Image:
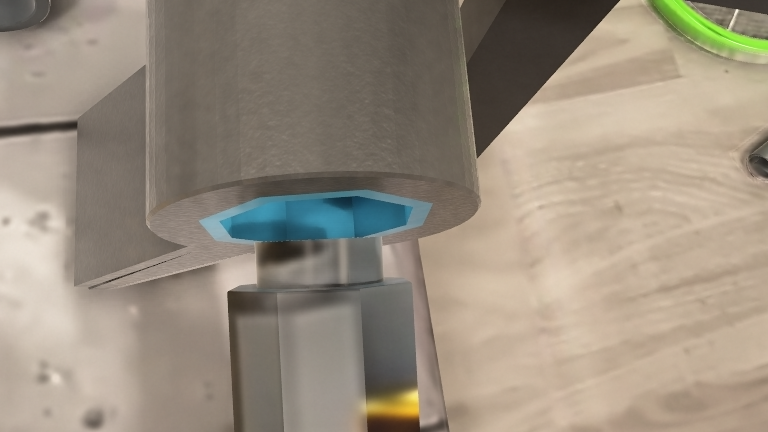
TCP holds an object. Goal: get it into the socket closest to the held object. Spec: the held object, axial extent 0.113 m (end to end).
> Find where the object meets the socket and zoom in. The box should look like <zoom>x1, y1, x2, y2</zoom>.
<zoom>190, 112, 510, 432</zoom>
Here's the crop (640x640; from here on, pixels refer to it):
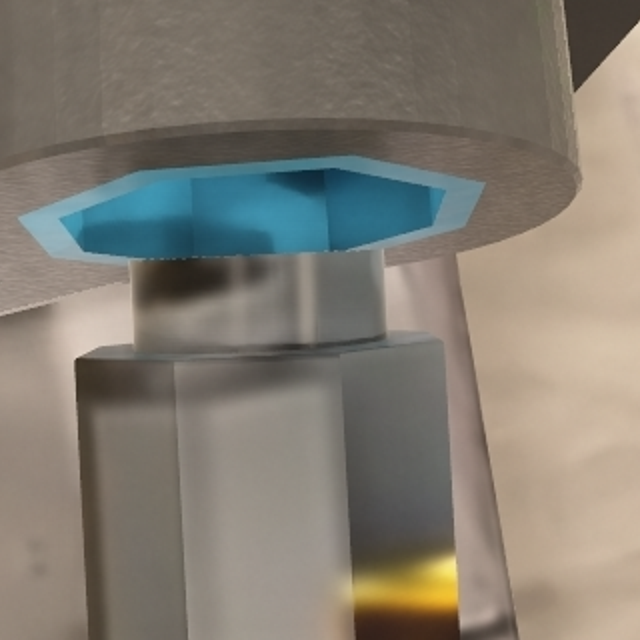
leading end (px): (256,251)
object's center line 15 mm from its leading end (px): (265,428)
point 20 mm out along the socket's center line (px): (269,459)
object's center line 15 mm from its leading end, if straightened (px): (267,429)
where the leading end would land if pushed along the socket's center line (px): (255,222)
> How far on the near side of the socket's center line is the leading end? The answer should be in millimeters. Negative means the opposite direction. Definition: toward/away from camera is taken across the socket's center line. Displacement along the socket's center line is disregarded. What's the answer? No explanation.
0
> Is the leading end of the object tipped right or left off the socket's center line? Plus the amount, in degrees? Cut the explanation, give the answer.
0 degrees
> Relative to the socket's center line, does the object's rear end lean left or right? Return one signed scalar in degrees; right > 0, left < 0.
0
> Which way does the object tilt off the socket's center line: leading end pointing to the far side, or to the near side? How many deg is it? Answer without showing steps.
13 degrees to the near side
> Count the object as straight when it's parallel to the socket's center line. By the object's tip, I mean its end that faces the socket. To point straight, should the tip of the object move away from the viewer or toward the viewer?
away
